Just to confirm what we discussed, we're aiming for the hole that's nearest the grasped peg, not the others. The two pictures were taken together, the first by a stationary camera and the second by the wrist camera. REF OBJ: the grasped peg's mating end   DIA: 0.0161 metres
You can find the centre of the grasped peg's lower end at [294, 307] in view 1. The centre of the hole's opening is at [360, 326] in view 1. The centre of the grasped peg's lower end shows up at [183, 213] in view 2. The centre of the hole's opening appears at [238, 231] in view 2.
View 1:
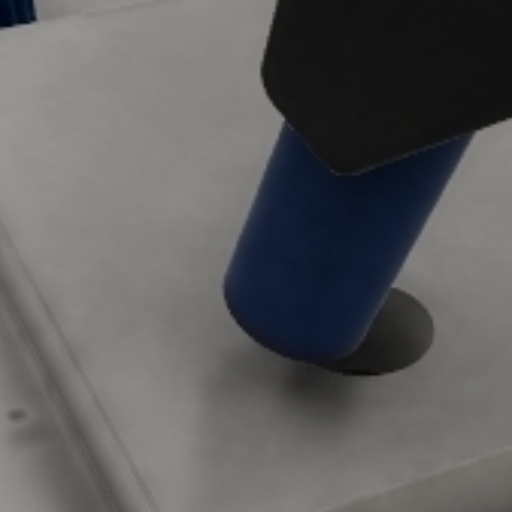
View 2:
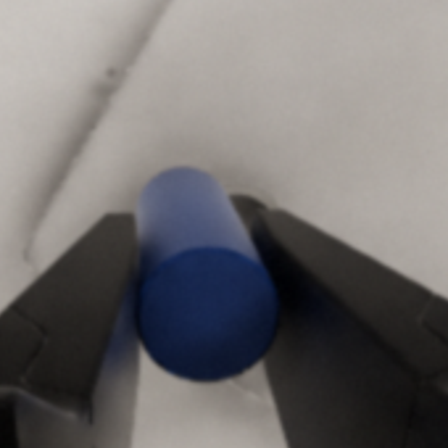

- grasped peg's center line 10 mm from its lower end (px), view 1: [325, 239]
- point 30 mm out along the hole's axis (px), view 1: [372, 76]
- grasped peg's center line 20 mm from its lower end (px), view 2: [191, 245]
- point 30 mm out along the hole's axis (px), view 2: [245, 214]
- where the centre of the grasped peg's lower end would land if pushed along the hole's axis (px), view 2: [184, 217]
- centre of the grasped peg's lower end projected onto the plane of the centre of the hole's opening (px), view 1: [294, 360]

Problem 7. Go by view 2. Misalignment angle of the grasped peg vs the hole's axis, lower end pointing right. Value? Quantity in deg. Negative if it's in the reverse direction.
-5

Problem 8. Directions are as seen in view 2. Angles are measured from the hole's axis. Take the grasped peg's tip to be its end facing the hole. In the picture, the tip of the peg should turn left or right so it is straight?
right

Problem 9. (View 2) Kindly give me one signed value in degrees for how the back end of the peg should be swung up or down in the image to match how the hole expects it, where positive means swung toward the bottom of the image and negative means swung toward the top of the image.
-20°

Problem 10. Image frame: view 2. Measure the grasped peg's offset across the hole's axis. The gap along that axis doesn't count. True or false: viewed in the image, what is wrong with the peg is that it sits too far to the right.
False

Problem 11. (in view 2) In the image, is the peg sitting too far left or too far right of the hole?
Left

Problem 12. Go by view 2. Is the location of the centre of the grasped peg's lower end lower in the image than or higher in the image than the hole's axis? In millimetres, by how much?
higher, 2.7 mm

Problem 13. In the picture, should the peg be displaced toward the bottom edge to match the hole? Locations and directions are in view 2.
Yes

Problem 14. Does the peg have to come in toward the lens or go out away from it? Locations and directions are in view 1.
out
